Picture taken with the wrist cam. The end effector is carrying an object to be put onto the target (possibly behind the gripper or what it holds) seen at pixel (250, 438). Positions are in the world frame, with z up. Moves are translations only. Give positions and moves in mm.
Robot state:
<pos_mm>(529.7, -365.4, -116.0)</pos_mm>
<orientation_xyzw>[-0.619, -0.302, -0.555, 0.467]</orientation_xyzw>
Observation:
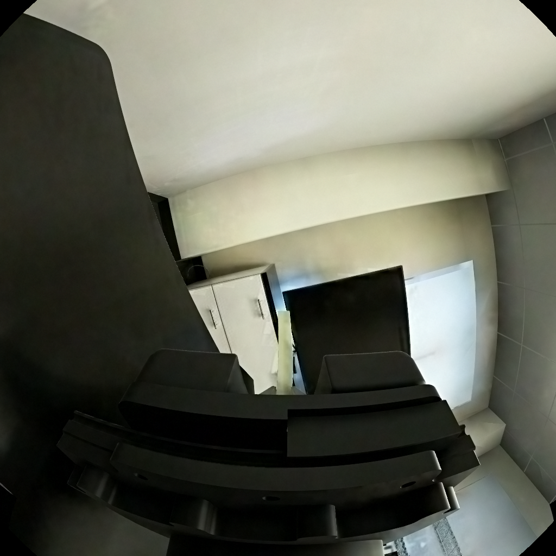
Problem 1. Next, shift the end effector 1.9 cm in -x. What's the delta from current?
(-19.0, 0.0, 0.0)
